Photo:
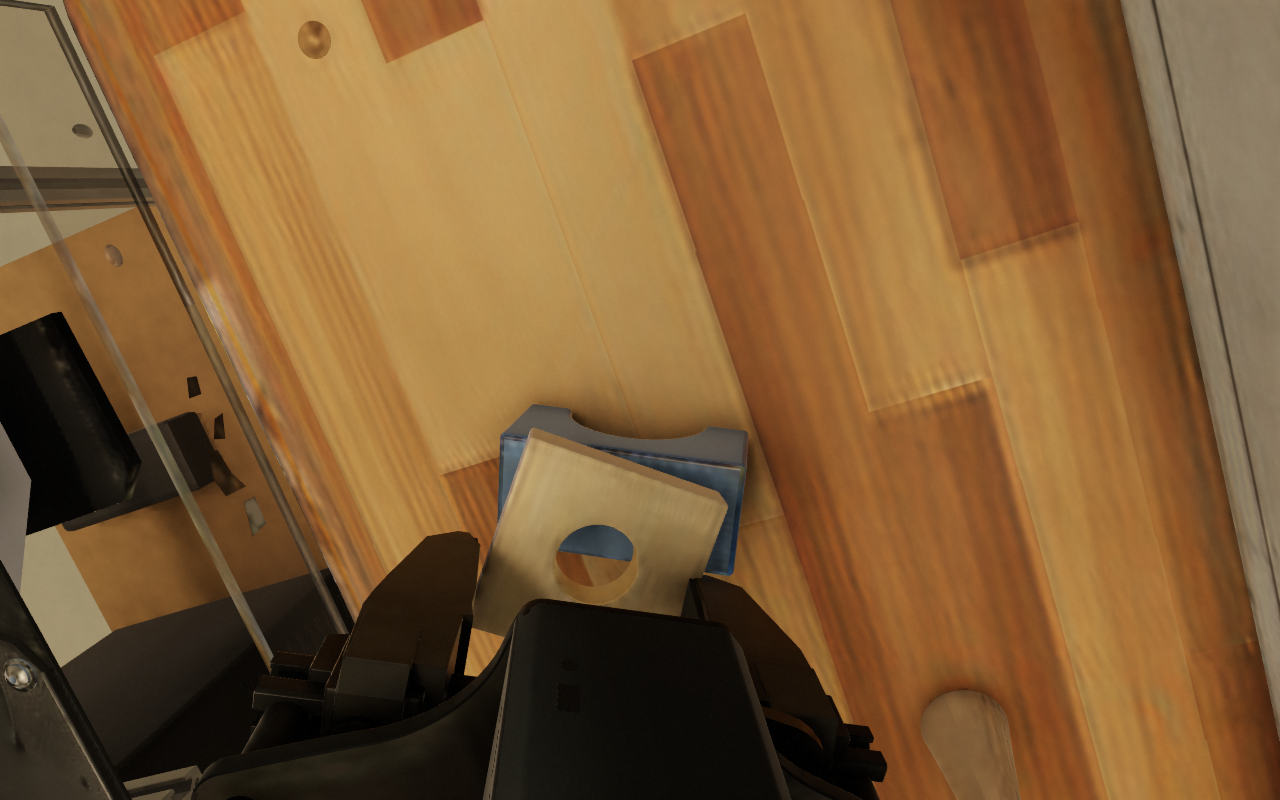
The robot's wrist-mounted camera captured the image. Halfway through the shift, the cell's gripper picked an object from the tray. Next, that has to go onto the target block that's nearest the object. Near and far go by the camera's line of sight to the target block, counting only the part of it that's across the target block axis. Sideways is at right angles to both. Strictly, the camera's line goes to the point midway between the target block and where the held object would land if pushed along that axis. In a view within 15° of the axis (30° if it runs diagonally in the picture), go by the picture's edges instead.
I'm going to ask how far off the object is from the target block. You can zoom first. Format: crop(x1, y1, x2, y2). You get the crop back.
crop(440, 340, 900, 800)
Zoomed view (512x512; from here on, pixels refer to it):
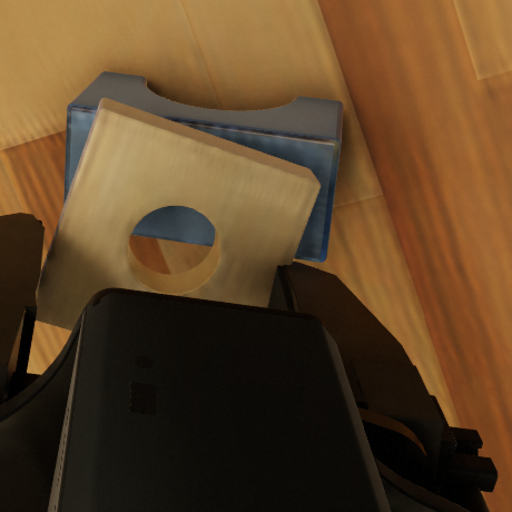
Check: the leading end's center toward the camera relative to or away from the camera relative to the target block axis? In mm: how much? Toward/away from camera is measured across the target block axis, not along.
0.4 mm away
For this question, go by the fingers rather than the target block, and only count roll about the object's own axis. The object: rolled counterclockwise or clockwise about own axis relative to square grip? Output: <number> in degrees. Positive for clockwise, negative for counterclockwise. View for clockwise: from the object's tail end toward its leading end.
9
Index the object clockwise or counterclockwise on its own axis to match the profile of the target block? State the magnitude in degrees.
15 deg counterclockwise
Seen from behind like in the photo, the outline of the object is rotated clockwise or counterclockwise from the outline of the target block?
clockwise
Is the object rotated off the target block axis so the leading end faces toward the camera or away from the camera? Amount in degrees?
11 deg away
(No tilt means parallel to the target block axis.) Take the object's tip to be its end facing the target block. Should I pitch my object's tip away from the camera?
No.
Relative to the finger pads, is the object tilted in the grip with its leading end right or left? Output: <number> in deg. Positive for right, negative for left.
0
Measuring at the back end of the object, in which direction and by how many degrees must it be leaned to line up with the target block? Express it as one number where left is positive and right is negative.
+11°
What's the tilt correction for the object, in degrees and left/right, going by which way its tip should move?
11° right
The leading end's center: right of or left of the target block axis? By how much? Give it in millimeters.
0.2 mm left
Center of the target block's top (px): [196, 185]
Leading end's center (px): [173, 230]
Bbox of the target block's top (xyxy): [60, 103, 342, 266]
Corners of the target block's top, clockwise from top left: [65, 103], [342, 139], [326, 266], [60, 227]
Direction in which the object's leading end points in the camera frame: [-0.10, -0.16, 0.98]
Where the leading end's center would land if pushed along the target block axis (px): [194, 186]
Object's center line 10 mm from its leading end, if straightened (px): [162, 254]
